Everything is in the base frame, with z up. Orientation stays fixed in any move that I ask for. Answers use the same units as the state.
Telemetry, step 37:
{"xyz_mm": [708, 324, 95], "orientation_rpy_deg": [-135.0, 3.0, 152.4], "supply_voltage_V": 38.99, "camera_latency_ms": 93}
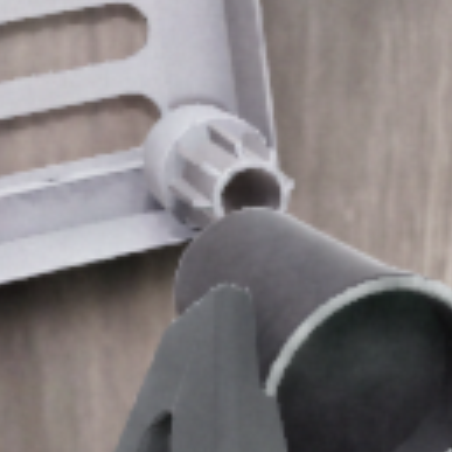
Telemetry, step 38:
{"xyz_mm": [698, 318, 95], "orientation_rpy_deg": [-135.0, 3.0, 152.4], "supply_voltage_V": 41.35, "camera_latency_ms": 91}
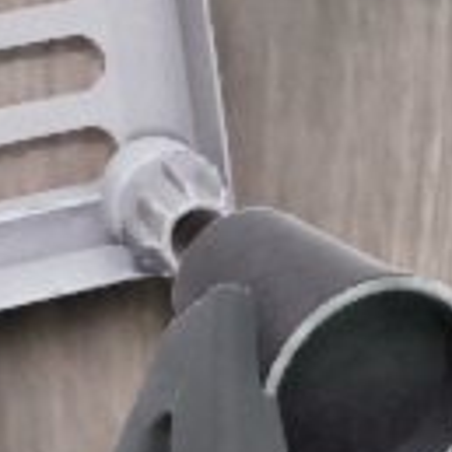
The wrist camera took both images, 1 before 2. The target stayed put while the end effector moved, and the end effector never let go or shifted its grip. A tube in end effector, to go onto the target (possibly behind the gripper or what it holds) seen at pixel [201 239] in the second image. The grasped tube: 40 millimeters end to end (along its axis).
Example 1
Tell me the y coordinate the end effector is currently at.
318
